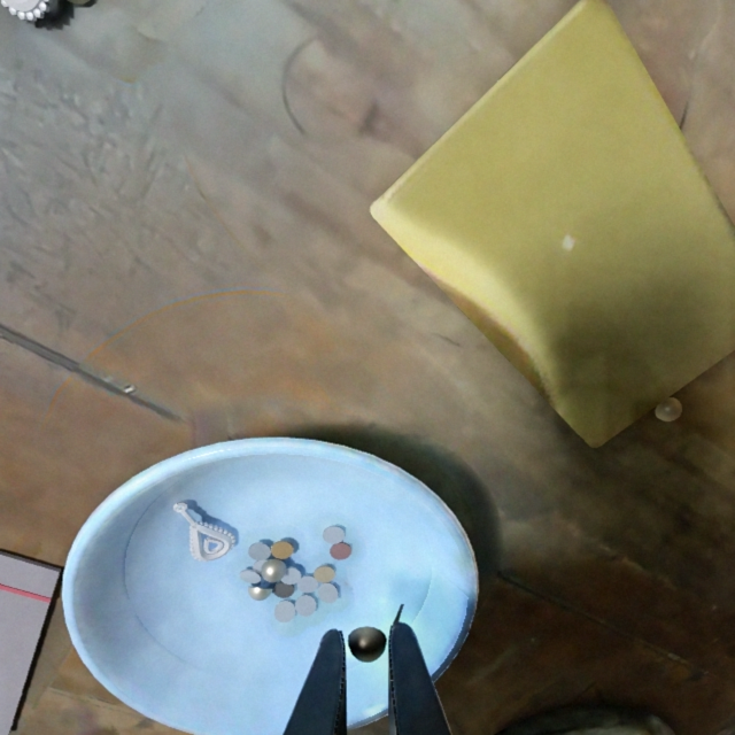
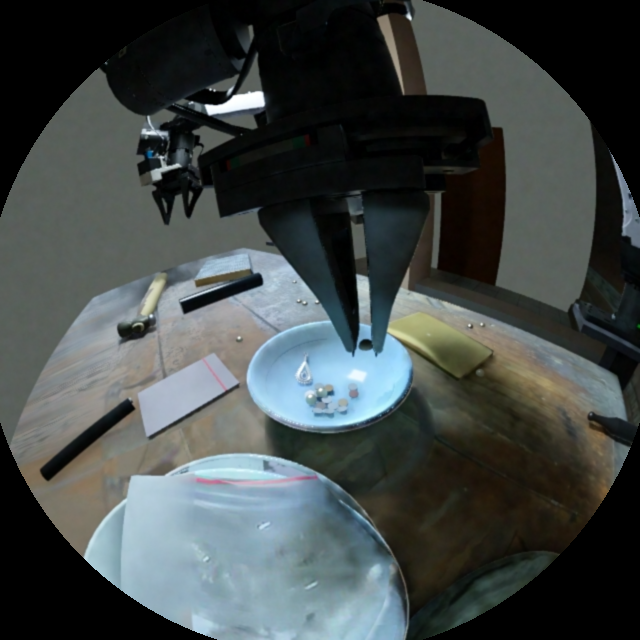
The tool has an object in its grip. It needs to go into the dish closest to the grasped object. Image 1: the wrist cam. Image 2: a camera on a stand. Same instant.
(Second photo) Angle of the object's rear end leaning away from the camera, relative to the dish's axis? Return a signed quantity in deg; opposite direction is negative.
-0.7
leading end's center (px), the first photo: (367,639)
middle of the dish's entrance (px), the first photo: (279,618)
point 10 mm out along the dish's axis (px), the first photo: (274,662)
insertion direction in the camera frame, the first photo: [-0.08, -0.37, 0.93]
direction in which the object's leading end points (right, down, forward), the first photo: [0.01, -0.40, 0.92]
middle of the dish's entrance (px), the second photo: (329,360)
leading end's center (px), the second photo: (366,346)
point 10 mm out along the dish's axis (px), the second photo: (329,345)
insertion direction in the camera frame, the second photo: [0.06, 0.88, 0.47]
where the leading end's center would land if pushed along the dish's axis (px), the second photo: (365,360)
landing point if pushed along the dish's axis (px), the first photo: (363,600)
